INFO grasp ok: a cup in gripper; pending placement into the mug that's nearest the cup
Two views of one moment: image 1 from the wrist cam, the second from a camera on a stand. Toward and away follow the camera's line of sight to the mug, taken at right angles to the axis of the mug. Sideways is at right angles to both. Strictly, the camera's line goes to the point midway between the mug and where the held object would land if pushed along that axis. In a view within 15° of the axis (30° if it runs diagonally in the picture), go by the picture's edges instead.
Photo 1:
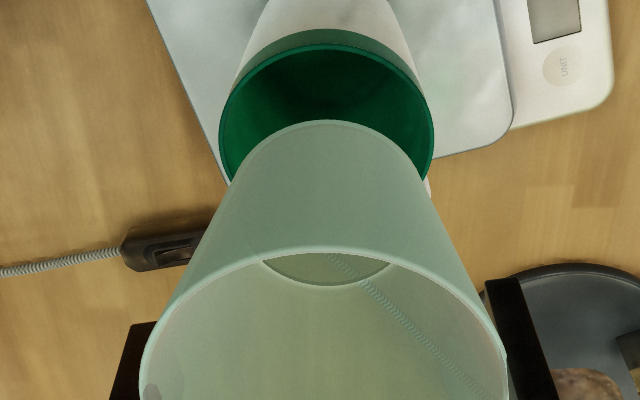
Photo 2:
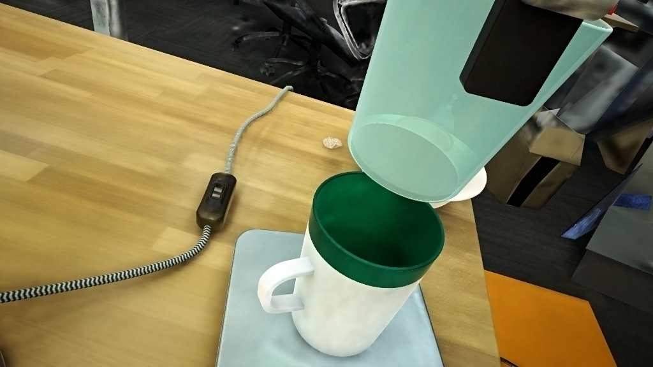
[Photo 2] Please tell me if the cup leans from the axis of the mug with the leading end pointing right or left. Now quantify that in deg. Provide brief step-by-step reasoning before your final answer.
Leading end at [403, 160]
50 mm back along its center line: [457, 65]
If it were straight, that would be at [447, 62]
The difference has a component of 10.1 px right
At about 2.54 px/mm, that's 10.1 / 2.54 = 4.0 mm
Its rear end leans asin(4.0 / 50) = 5° that way, so its leading end points left
Answer: left, 5°
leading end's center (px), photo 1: [327, 207]
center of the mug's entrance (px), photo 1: [326, 147]
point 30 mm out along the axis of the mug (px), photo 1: [325, 194]
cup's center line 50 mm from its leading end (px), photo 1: [325, 308]
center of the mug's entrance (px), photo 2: [379, 214]
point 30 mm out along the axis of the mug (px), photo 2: [398, 171]
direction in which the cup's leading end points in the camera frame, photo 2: [-0.30, 0.73, 0.62]
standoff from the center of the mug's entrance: 37.3 mm
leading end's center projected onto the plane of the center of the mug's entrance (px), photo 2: [379, 214]
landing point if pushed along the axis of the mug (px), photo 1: [328, 146]
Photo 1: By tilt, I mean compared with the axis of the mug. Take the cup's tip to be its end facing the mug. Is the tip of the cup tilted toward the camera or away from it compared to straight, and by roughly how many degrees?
Away from the camera, 5°
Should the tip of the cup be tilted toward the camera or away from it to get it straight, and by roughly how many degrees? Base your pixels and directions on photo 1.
Toward the camera, 5°
